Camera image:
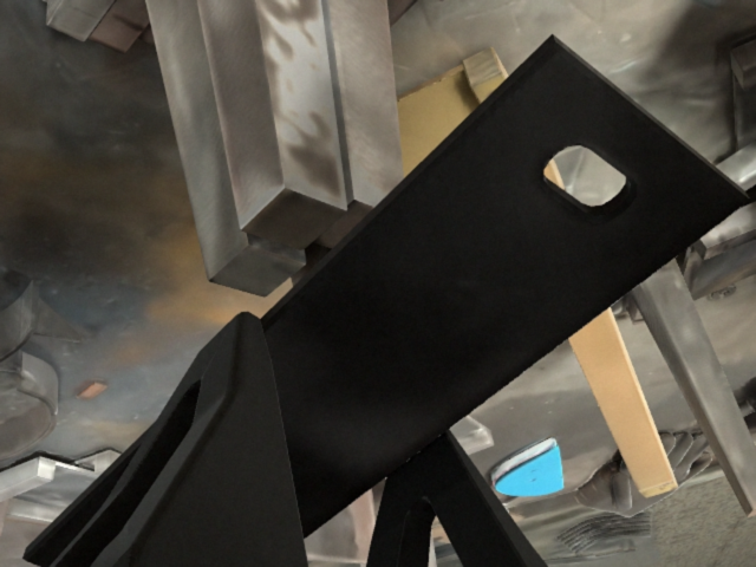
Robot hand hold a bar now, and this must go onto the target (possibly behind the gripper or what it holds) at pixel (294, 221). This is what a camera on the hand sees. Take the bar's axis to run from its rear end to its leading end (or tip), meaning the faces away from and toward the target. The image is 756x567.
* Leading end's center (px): (322, 396)
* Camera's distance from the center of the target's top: 17.7 cm
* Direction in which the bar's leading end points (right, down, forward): [-0.02, -0.63, 0.78]
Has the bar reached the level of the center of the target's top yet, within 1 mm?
No
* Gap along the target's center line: 39 mm
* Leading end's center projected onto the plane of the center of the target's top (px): (296, 230)
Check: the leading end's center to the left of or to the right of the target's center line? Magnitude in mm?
0 mm
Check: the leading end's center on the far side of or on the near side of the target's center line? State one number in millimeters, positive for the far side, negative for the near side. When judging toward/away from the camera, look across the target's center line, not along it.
3
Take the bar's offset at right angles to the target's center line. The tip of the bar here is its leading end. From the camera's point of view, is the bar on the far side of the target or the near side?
The far side
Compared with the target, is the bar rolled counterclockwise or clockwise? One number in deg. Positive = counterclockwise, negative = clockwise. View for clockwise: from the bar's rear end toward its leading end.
-1
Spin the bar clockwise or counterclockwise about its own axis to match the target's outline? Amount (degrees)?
1° counterclockwise
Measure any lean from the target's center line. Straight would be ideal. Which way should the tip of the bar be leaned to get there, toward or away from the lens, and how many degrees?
Toward the lens, 20°
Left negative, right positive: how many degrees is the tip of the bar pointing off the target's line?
8°
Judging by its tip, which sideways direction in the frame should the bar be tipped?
Left
